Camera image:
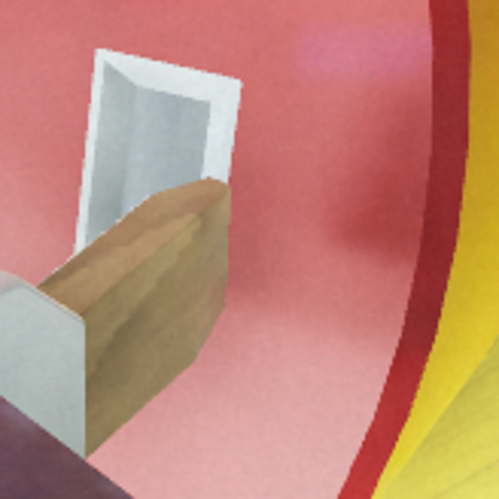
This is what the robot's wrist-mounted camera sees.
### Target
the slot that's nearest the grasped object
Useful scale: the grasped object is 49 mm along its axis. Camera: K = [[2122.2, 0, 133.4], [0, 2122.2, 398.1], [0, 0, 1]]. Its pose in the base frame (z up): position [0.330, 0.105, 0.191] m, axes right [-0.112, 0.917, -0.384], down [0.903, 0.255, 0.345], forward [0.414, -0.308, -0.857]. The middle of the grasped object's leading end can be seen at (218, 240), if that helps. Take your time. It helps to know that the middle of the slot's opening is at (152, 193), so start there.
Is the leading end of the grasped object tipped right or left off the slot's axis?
Right

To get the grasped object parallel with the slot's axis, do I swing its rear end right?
Yes

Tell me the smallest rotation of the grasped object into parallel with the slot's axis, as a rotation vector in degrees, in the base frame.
[-12, -16, 0]

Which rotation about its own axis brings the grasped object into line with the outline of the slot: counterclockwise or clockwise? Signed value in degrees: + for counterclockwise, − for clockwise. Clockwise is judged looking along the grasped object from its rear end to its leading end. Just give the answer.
2.6

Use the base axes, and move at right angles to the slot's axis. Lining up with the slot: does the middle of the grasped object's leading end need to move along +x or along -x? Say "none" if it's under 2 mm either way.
none

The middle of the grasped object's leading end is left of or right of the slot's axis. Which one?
Right

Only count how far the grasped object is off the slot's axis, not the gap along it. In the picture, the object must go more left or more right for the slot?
More left

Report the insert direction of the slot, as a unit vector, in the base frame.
[0.00, 0.00, -1.00]

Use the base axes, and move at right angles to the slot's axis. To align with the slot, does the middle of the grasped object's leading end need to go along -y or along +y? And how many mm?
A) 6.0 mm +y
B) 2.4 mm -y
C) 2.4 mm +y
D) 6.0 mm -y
D

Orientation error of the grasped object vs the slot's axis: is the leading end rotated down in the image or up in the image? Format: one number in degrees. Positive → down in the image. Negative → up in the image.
-14.5

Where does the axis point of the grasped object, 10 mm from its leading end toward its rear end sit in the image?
(97, 344)

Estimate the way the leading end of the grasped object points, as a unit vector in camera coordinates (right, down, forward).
[0.58, -0.52, 0.62]

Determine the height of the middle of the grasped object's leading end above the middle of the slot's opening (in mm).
6.2 mm

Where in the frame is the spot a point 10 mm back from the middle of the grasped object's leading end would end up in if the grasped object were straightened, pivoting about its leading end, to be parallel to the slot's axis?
(140, 303)

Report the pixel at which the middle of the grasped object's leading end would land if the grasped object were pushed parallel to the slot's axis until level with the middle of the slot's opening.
(260, 206)
